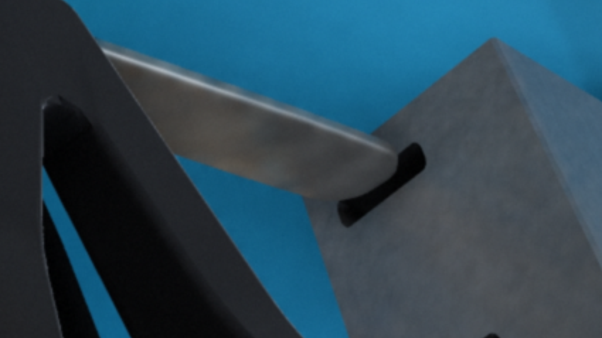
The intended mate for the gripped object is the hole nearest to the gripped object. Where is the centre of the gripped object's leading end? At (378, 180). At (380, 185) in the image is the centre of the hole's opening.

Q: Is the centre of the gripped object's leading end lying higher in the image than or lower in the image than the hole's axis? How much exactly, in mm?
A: 0.4 mm higher
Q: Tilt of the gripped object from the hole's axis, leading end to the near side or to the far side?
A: Far side
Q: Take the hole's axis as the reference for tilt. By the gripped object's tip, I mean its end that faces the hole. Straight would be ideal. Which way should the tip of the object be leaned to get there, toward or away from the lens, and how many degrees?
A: Toward the lens, 9.3°
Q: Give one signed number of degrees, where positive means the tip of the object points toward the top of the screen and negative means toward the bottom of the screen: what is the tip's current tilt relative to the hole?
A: 3.8
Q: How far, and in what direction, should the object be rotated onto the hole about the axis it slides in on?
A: 3.4 degrees counterclockwise
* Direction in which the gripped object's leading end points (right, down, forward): [0.62, 0.31, 0.72]
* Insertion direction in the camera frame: [0.69, 0.40, 0.60]
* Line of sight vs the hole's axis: 43.5 degrees
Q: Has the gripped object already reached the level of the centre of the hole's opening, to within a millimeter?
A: Yes
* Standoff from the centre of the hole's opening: 0.6 mm
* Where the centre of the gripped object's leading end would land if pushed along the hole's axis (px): (381, 181)
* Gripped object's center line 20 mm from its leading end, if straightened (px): (259, 123)
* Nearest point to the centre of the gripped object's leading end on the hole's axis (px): (377, 183)
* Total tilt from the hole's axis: 10.1 degrees
